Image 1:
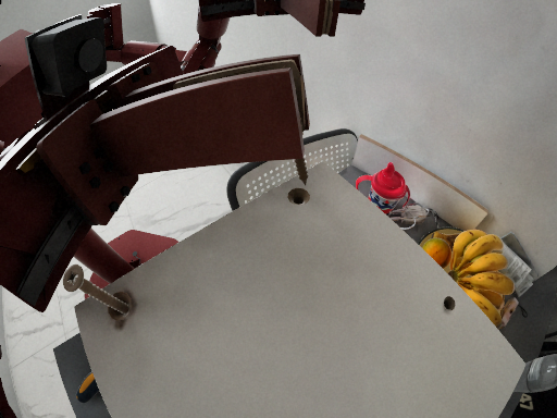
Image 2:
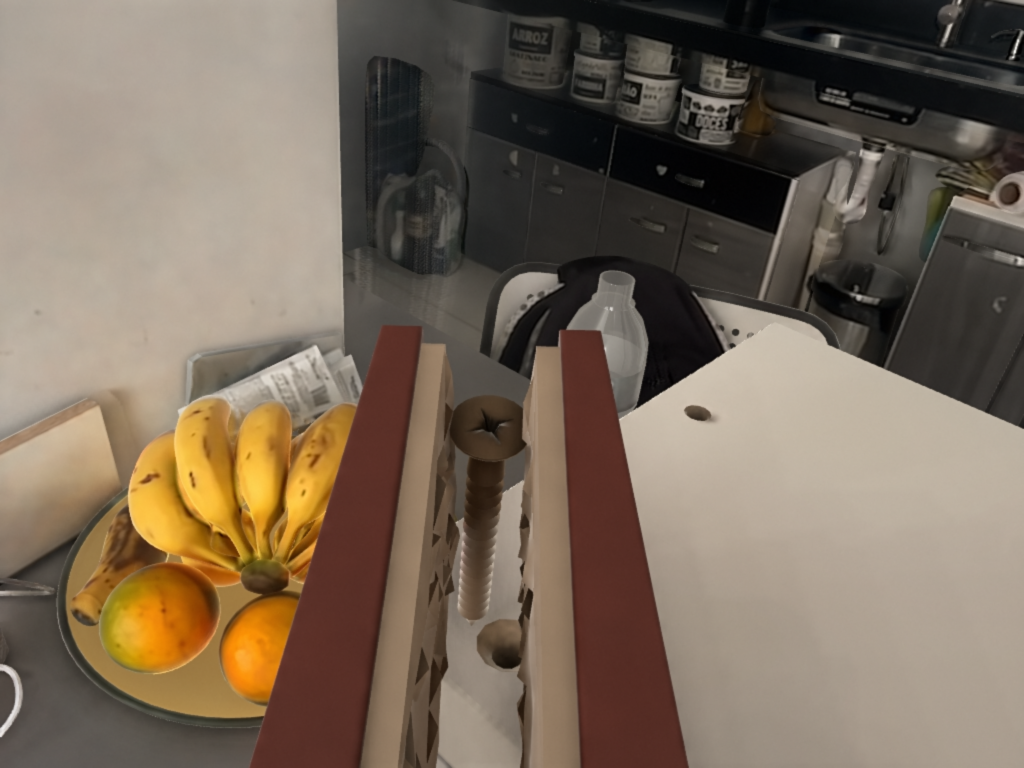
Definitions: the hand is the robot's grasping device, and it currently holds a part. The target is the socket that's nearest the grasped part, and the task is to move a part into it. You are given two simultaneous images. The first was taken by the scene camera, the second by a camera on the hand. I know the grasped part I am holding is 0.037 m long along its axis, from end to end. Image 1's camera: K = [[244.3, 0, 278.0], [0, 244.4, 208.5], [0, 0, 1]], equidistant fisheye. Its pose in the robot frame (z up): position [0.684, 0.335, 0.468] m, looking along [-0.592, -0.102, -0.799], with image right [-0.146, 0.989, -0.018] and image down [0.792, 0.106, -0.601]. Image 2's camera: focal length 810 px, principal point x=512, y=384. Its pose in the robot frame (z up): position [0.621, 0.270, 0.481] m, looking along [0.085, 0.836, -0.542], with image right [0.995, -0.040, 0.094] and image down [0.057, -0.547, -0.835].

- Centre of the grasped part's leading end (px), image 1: x=305, y=186
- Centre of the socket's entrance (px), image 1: x=298, y=196
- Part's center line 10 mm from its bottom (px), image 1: x=300, y=164
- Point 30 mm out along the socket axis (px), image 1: x=303, y=121
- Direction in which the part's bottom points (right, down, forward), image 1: [0.24, 0.62, 0.75]
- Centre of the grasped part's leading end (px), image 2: x=471, y=626
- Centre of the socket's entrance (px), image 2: x=508, y=644
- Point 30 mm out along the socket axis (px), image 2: x=536, y=442
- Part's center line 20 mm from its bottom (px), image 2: x=480, y=532
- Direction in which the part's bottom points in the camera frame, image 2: [-0.08, 0.69, 0.72]
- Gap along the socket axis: 0.7 mm
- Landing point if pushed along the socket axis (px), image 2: x=470, y=630
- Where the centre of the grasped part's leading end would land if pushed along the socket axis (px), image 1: x=305, y=187
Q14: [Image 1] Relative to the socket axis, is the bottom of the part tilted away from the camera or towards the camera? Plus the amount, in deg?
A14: 1° towards
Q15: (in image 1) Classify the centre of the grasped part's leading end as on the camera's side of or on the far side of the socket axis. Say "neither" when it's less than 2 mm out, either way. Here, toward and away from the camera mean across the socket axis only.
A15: Far side
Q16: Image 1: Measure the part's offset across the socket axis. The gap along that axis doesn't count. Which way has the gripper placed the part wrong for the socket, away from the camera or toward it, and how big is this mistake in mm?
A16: Away from the camera, 4.4 mm.
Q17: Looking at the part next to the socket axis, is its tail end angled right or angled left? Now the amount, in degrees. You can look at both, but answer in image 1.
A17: 13° left
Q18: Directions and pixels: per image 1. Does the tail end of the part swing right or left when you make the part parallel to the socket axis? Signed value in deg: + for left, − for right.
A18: -13
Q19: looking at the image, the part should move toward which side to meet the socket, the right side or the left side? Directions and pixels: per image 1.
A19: the left side
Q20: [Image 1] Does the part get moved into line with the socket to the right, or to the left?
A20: left
